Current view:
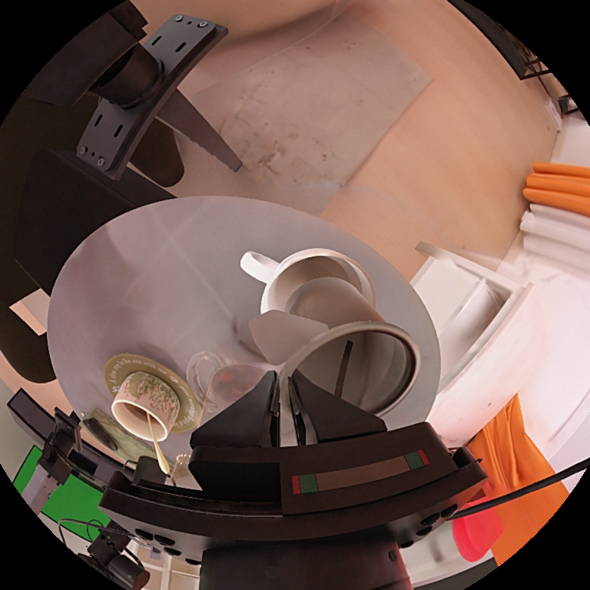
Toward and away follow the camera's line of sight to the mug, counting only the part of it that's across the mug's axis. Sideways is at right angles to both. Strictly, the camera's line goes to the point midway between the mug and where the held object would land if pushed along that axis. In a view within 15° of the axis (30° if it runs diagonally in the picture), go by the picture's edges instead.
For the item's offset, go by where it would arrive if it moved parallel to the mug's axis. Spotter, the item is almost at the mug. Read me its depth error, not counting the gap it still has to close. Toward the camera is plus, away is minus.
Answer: -4 mm

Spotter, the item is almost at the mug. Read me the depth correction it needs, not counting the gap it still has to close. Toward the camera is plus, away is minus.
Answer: +4 mm
